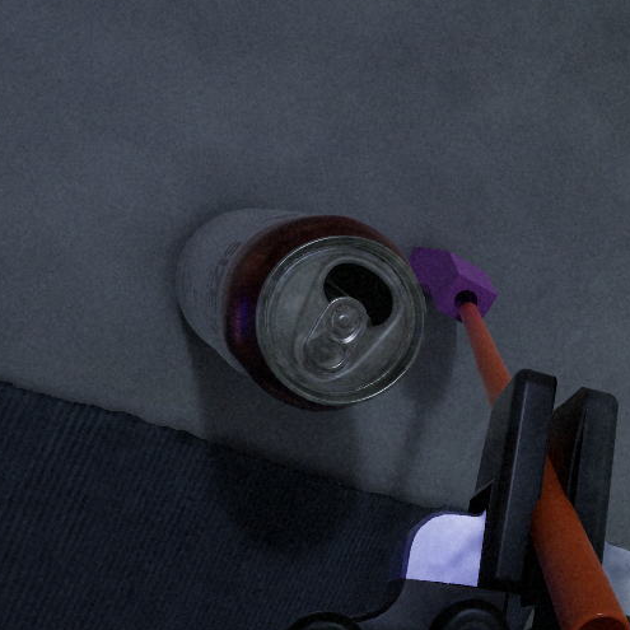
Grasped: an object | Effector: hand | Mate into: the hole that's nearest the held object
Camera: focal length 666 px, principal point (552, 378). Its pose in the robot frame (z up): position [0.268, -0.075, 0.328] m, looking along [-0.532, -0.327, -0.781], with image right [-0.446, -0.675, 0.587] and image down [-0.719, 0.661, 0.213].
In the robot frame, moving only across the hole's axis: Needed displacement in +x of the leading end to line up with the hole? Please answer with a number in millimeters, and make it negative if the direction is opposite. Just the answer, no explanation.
3

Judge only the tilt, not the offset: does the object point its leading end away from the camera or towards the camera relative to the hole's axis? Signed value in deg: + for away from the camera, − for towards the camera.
13

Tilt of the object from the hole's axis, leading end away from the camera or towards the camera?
Away
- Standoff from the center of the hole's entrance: 4 mm
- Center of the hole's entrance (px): (465, 301)
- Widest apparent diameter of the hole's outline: 24 px
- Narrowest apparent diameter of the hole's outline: 22 px

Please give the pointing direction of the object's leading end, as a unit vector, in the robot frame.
[-0.23, -0.36, -0.91]
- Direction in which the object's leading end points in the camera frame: [-0.19, -0.27, 0.95]
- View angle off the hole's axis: 23 degrees

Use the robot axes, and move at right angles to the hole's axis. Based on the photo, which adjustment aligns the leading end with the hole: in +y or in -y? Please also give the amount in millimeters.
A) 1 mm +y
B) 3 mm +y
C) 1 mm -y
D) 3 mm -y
C
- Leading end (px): (468, 310)

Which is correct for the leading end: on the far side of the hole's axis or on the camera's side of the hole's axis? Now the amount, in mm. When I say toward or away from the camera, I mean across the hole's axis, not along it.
Far side, 3 mm

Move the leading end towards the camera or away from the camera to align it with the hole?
Towards
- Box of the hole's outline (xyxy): [453, 290, 477, 312]
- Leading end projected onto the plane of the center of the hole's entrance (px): (467, 307)

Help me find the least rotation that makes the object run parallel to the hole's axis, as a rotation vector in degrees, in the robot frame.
[-2, -12, 5]
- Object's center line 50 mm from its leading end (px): (477, 333)
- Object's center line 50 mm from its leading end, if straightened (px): (489, 360)
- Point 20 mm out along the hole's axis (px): (473, 318)
